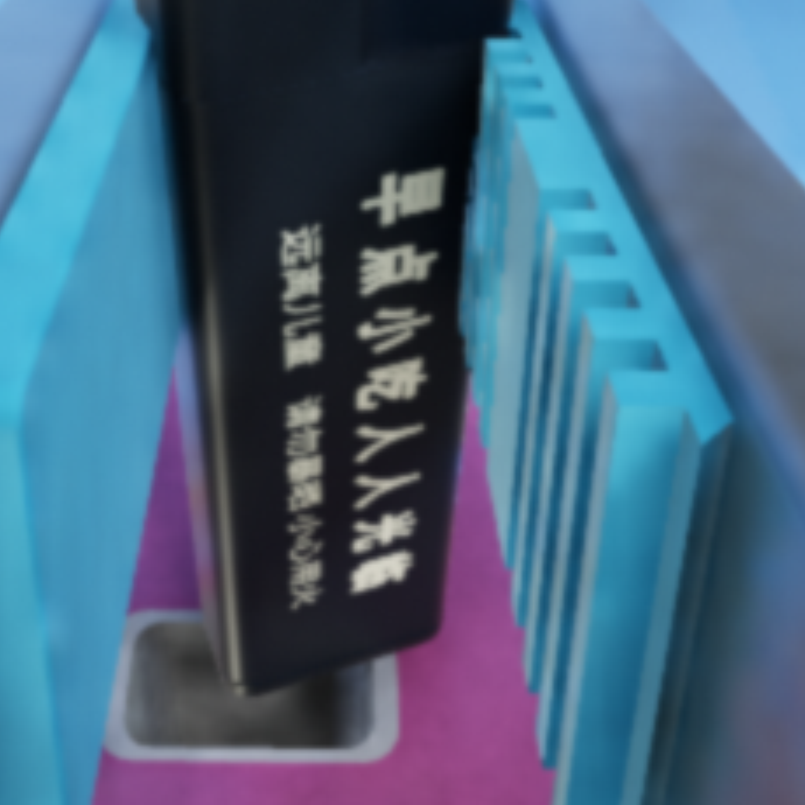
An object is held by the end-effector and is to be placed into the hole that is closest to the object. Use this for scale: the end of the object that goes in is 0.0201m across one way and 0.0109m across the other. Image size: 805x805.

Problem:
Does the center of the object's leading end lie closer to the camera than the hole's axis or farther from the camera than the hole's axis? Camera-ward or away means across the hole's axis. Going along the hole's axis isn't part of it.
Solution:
farther

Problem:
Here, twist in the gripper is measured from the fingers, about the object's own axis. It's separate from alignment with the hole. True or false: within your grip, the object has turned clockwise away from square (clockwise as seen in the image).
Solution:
False

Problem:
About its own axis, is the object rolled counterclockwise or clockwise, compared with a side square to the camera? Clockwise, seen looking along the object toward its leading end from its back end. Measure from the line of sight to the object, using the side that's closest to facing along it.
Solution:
counterclockwise

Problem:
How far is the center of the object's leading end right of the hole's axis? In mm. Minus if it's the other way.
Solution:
6.4

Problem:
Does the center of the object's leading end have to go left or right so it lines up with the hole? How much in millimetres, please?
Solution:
6.4 mm left

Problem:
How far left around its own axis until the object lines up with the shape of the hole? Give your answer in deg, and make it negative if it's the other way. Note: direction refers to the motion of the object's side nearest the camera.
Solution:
20

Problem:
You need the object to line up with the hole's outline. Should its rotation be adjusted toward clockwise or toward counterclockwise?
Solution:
It should be adjusted toward clockwise.

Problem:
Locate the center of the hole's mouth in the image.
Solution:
(251, 682)

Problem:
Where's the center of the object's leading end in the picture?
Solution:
(322, 622)

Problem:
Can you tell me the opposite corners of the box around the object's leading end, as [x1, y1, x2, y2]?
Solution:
[196, 542, 450, 710]

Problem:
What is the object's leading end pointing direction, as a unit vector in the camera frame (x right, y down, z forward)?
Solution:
[0.01, 0.73, 0.68]

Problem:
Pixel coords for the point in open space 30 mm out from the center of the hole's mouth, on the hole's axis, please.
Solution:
(236, 457)

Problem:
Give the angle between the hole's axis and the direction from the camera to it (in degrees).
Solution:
31

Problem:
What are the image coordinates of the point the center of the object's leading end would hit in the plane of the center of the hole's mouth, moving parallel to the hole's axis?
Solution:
(322, 630)

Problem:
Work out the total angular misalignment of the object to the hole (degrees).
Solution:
1
